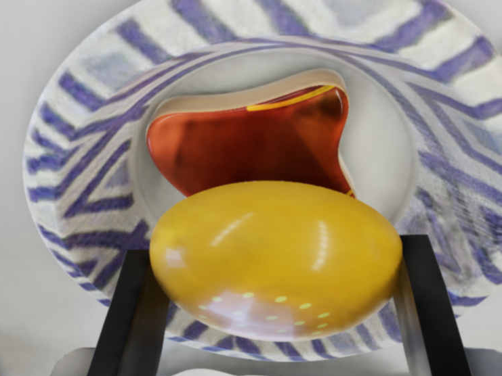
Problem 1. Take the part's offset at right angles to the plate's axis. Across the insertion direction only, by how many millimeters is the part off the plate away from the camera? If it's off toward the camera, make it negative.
-1 mm
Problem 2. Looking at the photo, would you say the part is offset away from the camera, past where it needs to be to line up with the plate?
No
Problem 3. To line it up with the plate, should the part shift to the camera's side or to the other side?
the other side
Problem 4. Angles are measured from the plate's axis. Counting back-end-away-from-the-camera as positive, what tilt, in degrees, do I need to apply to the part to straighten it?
-7.3 degrees
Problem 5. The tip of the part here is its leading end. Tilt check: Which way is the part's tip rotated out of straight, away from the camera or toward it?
The tip is rotated 7.3° toward the camera.
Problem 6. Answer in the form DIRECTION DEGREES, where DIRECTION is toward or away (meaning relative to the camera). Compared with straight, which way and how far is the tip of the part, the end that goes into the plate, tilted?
toward 7.3
